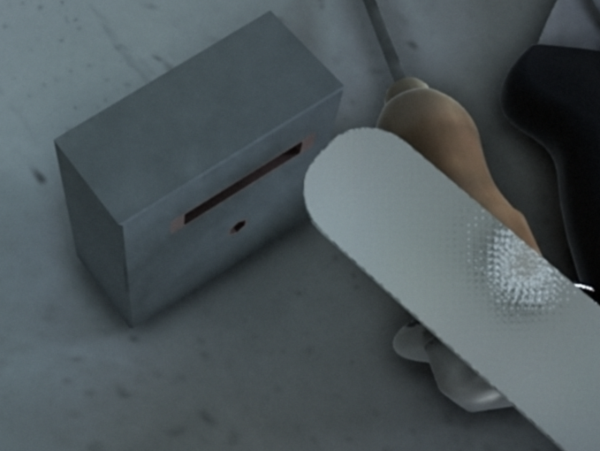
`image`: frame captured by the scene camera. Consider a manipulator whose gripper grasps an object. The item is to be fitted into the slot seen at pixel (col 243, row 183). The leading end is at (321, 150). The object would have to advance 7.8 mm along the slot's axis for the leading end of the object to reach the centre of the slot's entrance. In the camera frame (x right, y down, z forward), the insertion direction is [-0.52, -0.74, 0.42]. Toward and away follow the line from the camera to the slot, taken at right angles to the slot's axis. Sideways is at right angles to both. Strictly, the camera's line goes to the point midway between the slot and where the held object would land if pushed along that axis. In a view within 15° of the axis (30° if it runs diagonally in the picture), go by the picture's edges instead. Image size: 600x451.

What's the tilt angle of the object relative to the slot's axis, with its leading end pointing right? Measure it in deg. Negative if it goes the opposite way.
-7.1
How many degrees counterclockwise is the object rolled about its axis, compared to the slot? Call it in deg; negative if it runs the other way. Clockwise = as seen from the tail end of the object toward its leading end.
1.0
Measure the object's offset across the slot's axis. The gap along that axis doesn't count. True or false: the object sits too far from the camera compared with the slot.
False
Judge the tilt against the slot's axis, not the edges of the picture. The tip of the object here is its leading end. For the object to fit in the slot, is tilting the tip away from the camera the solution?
Yes
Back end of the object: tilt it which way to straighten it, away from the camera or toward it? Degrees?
Toward the camera, 19.7°
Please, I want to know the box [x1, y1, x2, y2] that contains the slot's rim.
[184, 140, 302, 225]
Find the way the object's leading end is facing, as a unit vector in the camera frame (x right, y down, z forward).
[-0.73, -0.67, 0.13]
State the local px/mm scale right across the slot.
4.5
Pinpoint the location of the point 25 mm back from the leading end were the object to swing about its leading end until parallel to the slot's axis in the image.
(399, 235)
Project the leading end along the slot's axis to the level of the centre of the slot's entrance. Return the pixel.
(298, 125)
